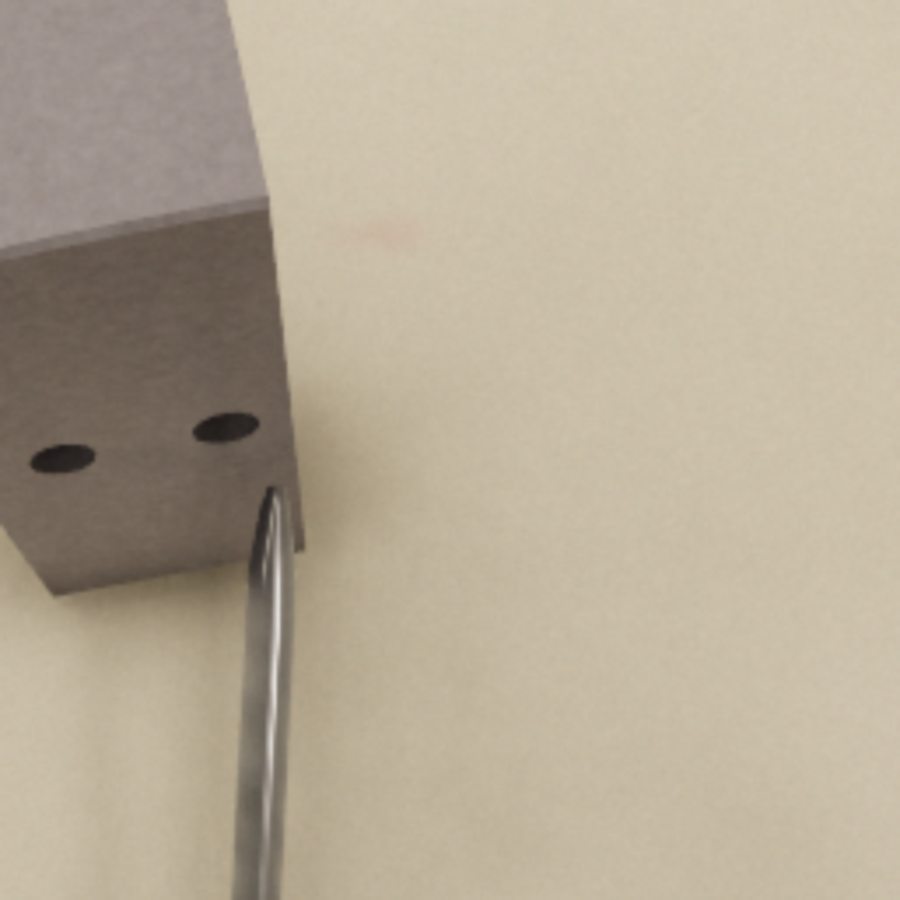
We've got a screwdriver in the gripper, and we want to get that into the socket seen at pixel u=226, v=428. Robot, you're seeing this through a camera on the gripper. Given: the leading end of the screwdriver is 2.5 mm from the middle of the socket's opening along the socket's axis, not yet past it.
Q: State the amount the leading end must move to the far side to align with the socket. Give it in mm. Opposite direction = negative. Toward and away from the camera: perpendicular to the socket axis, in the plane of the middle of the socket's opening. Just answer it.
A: -9.4
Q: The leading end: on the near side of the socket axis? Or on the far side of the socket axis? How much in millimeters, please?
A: Far side, 9.4 mm
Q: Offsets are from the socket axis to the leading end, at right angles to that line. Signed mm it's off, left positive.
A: -3.5 mm
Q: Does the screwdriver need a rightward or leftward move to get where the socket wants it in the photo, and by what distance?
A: Leftward, 3.5 mm
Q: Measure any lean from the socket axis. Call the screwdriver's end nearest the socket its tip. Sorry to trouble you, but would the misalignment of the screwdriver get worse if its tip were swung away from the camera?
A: No
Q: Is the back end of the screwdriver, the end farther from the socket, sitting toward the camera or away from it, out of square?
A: Away from it
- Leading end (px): (276, 488)
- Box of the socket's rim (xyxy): [192, 412, 259, 443]
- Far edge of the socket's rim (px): (229, 442)
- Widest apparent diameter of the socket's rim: 68 px
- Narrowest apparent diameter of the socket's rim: 29 px
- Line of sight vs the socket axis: 64 deg
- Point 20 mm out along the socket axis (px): (263, 644)
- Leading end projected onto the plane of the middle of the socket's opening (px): (271, 464)
